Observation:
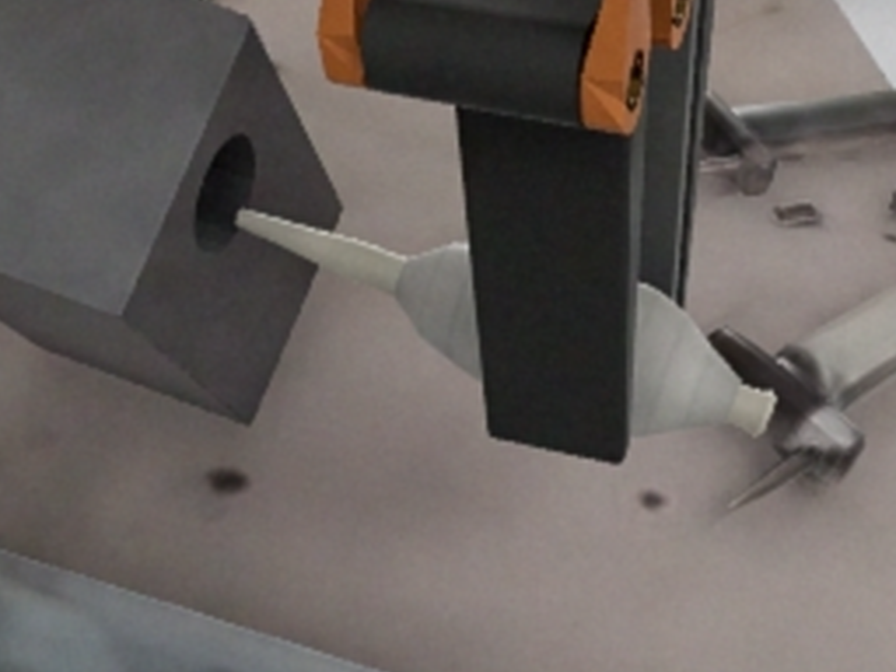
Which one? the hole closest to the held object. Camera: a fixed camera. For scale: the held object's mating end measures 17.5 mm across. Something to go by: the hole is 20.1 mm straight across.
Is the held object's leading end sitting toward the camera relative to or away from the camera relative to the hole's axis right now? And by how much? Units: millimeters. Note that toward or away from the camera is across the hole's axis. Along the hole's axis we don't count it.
Away, 2.0 mm
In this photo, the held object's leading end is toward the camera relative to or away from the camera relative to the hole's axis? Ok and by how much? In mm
Away, 2.0 mm
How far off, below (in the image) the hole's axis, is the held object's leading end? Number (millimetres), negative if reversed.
2.2
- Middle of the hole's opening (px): [225, 196]
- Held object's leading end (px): [240, 217]
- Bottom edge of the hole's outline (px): [206, 257]
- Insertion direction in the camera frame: [-0.94, -0.35, 0.03]
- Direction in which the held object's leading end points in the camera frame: [-0.93, -0.35, 0.02]
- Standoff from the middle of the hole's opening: 2.5 mm
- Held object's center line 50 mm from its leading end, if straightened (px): [533, 325]
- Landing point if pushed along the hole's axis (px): [226, 211]
